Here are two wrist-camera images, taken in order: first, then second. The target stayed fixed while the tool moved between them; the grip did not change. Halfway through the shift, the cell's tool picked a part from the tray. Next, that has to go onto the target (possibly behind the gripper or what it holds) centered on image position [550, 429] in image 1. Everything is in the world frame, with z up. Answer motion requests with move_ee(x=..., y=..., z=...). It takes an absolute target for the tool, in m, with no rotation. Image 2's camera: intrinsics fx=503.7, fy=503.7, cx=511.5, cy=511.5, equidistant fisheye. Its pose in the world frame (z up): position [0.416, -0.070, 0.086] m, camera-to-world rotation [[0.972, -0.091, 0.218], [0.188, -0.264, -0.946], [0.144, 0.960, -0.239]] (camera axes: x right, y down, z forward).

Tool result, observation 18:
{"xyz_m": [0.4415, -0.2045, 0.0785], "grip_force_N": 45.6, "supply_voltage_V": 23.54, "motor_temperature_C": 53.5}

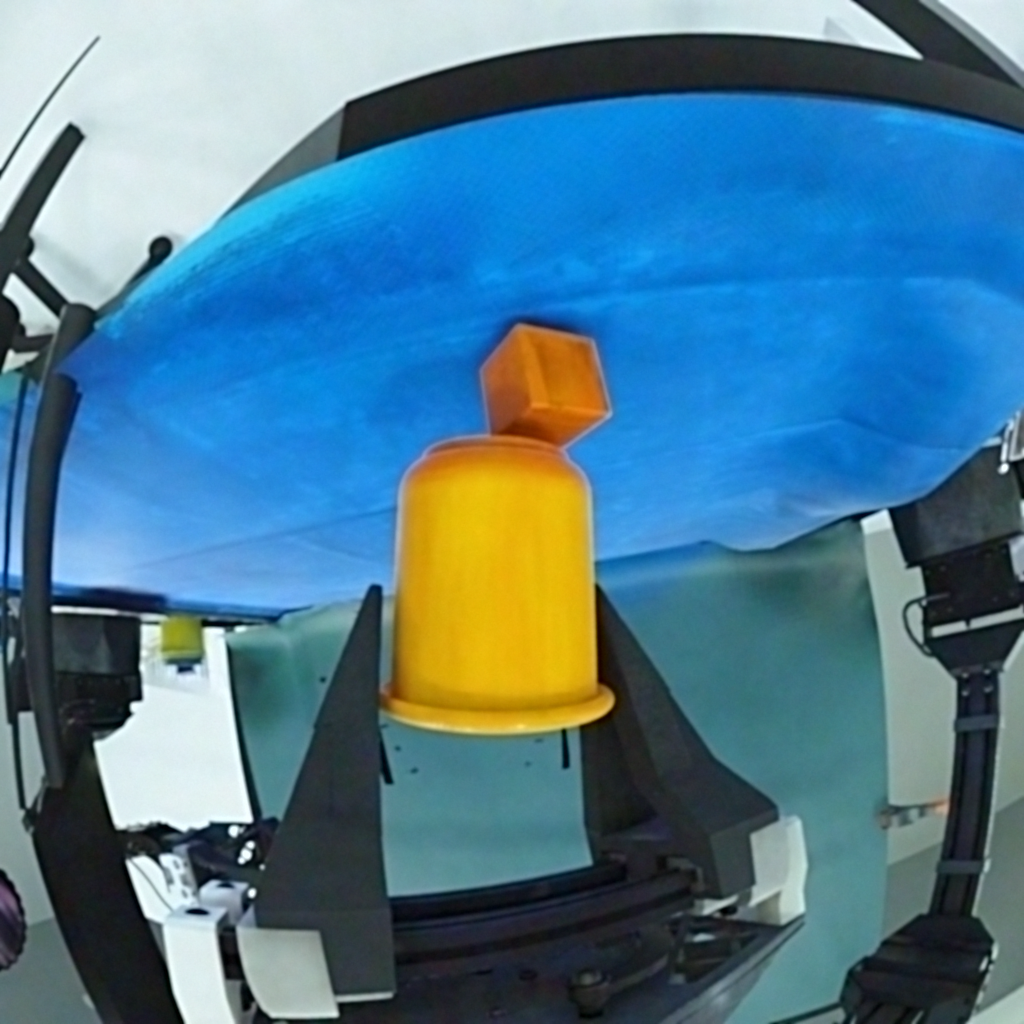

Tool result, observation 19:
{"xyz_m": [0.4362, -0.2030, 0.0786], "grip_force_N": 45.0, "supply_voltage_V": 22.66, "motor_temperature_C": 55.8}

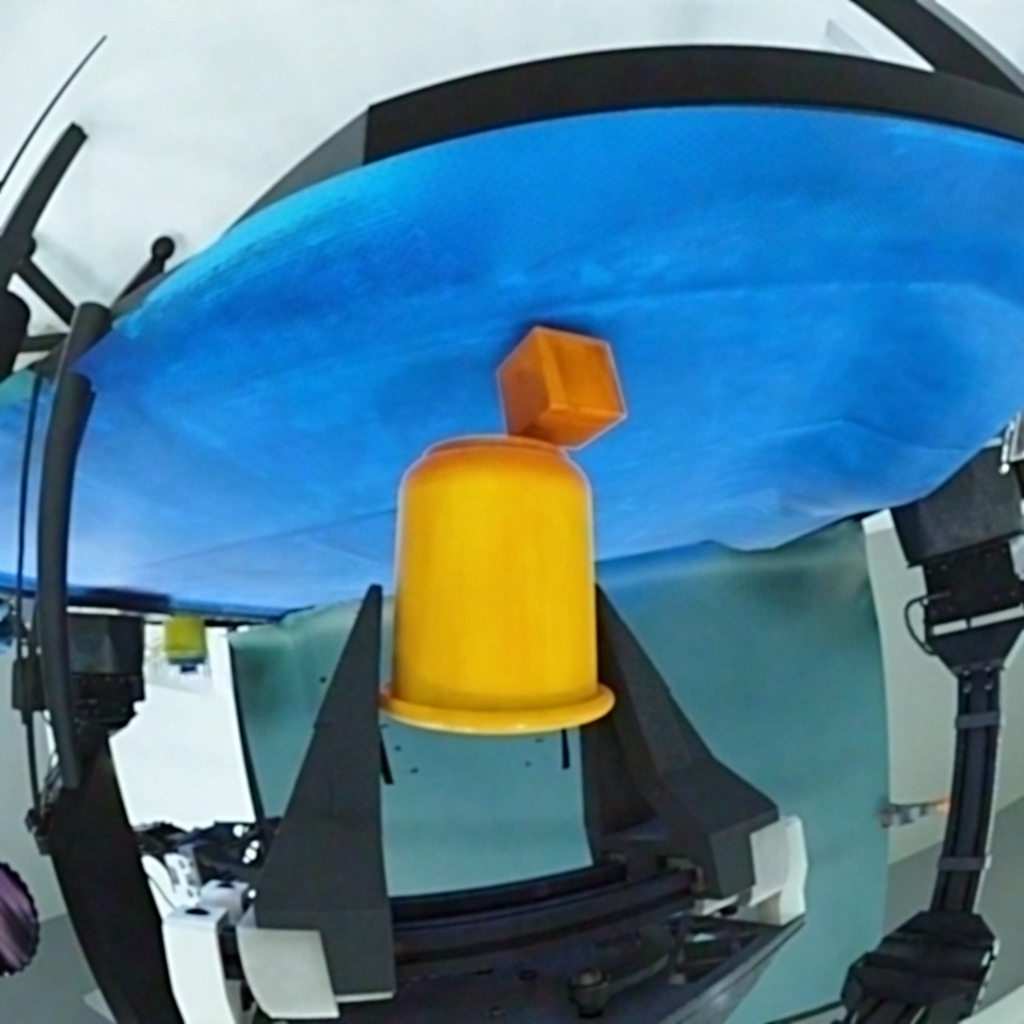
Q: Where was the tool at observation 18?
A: [0.4415, -0.2045, 0.0785]

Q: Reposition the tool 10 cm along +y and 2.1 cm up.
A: move_ee(x=0.4362, y=-0.1030, z=0.0996)
